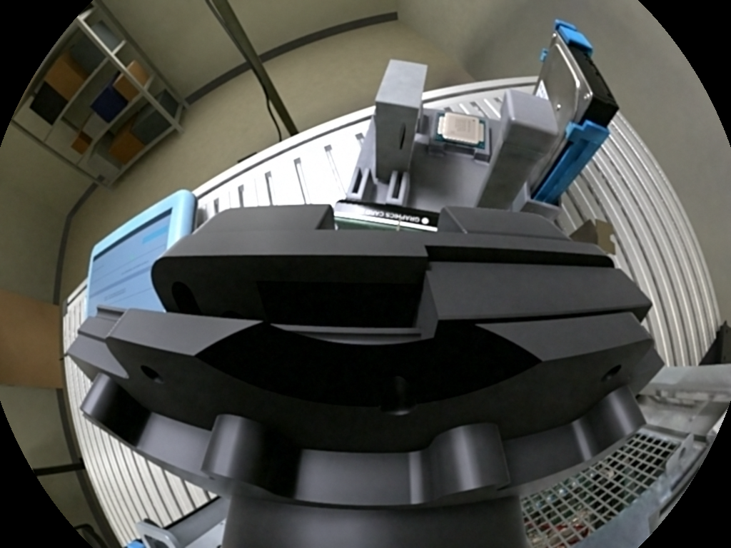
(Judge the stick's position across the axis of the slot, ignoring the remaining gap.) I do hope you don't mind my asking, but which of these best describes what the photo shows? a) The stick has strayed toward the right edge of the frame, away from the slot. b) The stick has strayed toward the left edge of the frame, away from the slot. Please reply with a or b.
a
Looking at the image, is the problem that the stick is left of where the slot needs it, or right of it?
It's right of it.
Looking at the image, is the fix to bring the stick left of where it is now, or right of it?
The fix is to bring it left.
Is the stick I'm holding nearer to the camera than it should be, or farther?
It's nearer than it should be.
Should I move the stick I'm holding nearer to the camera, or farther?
I should move it farther.
